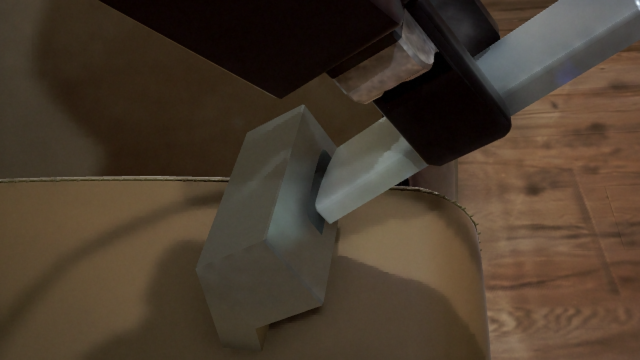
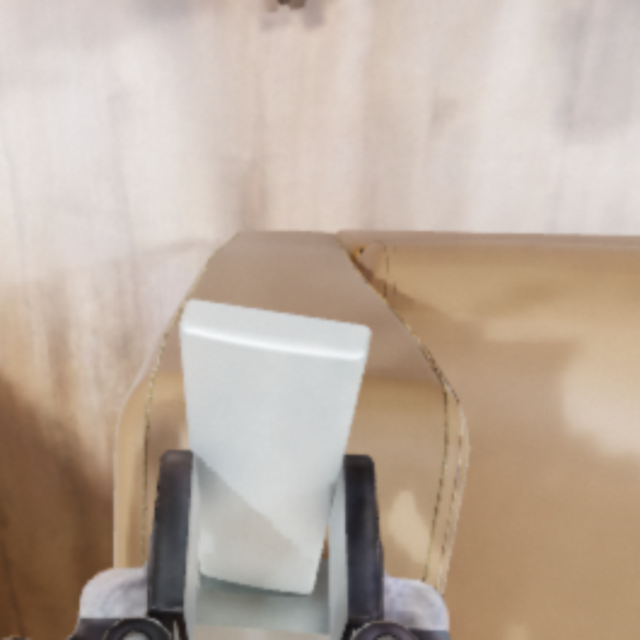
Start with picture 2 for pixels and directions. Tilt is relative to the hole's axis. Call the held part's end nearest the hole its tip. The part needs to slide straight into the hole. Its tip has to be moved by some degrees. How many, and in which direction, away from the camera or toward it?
9 degrees, toward the camera.

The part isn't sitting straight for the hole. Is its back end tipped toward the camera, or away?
Toward

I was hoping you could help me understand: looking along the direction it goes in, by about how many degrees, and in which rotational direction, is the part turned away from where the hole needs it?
6° clockwise

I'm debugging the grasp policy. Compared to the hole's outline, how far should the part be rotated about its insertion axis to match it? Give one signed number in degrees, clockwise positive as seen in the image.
-6°

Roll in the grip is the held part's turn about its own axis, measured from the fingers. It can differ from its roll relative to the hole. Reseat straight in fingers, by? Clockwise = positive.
-9°

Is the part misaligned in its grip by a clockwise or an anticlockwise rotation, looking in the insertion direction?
Clockwise

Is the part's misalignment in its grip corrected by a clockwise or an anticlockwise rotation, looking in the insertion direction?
Anticlockwise

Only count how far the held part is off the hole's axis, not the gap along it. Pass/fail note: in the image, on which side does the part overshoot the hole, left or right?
Right

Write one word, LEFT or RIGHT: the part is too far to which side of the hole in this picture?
RIGHT
